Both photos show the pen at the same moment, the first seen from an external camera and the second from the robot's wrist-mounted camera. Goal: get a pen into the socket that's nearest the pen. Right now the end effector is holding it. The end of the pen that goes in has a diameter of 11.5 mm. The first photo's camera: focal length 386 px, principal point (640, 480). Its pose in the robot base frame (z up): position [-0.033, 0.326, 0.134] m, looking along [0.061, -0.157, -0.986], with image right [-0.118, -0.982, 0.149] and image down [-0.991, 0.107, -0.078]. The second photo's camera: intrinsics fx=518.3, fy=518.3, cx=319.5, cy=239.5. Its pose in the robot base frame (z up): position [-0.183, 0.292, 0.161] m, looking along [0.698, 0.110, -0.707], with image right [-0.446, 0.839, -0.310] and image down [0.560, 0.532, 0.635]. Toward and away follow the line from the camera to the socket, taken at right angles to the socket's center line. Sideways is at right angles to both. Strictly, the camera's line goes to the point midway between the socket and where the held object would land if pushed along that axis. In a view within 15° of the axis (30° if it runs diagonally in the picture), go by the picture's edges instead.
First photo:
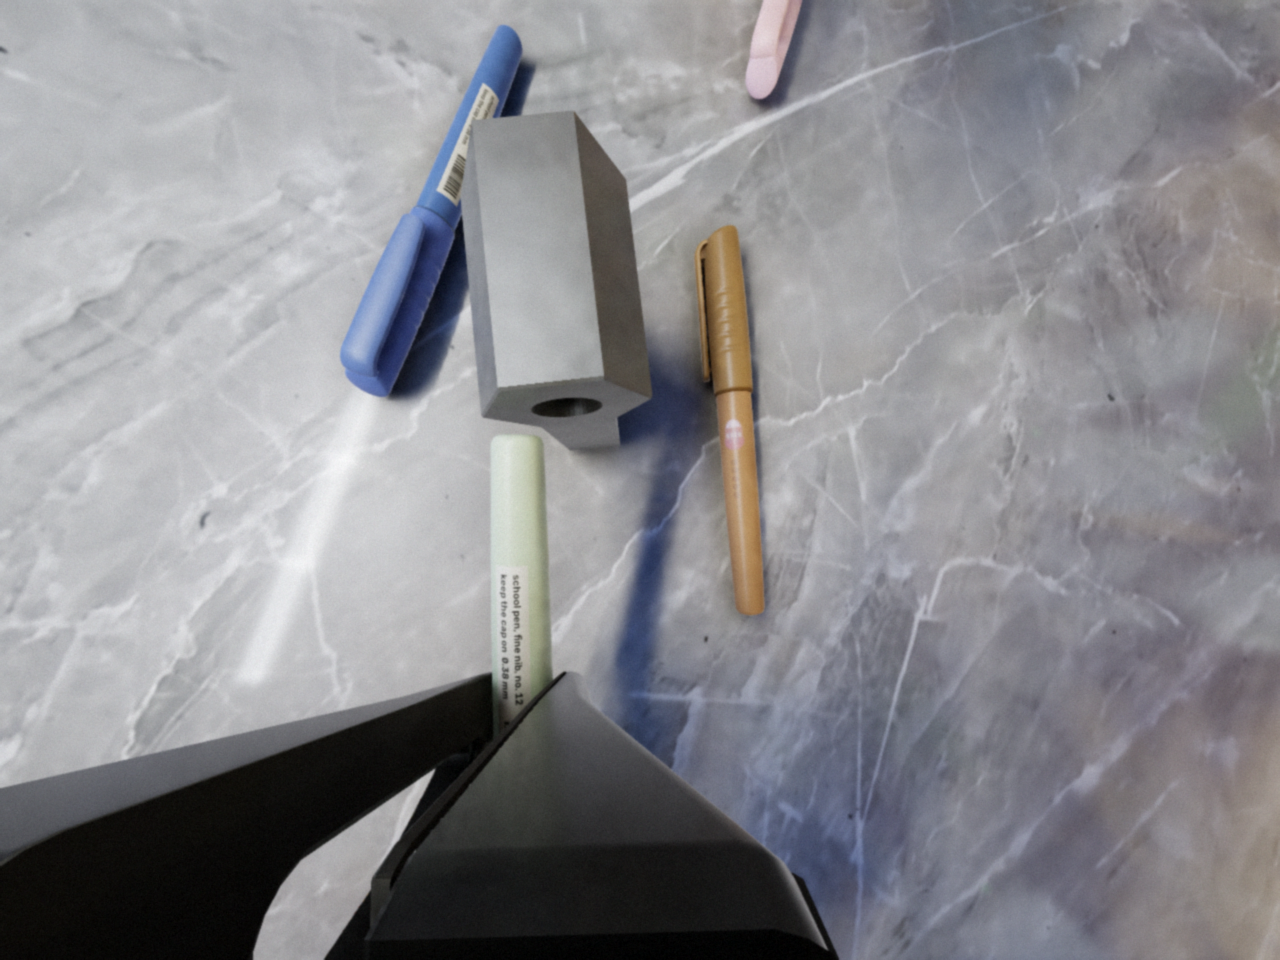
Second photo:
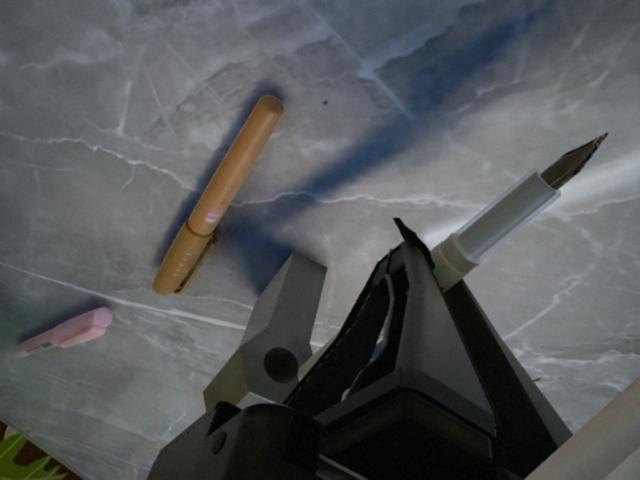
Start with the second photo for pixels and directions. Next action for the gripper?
Swing the pen's back end 11° to the near side, pivoting on its leading end. Shift the pen 10.2 mm toward the top of the picture. Then guide it straight in.
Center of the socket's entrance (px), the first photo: (567, 408)
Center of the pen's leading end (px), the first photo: (517, 434)
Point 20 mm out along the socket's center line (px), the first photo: (578, 506)
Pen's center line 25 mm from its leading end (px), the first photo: (520, 561)
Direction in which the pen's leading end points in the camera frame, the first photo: [0.01, -1.00, -0.10]
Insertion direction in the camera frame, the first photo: [-0.12, -0.99, 0.06]
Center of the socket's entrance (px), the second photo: (281, 365)
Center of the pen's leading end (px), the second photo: (306, 379)
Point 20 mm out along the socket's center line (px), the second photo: (303, 342)
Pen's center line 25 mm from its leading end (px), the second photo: (347, 345)
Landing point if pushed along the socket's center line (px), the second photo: (300, 384)
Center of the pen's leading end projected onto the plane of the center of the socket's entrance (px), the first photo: (515, 408)
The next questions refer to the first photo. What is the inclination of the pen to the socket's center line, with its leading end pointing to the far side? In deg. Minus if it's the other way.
-10
